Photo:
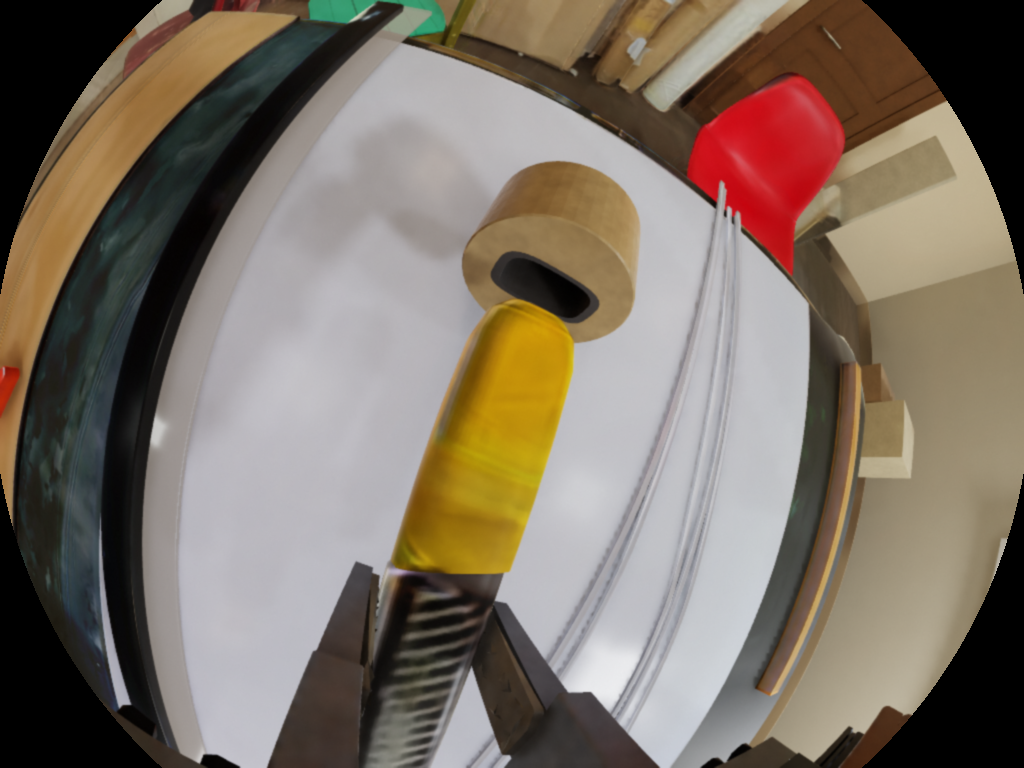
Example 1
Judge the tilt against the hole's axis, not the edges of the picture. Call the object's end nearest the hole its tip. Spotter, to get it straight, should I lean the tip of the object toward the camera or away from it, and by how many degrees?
Away from the camera, 8°

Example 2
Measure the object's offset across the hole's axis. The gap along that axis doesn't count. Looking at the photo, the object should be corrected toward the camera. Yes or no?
No

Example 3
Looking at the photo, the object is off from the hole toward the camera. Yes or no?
Yes

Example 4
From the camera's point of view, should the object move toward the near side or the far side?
Toward the far side.
